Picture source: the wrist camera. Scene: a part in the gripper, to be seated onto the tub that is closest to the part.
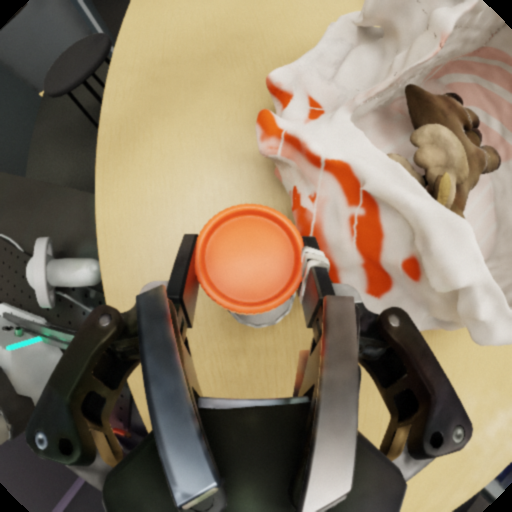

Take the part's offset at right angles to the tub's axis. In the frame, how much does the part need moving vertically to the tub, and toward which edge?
20.0 mm, toward the bottom edge
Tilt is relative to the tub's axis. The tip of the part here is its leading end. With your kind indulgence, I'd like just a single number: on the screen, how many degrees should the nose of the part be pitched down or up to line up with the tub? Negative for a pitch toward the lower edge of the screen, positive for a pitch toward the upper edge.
+14°
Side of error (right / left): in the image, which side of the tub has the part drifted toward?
Left
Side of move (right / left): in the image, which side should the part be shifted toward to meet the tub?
Right
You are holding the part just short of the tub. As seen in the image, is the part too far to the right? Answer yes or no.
No
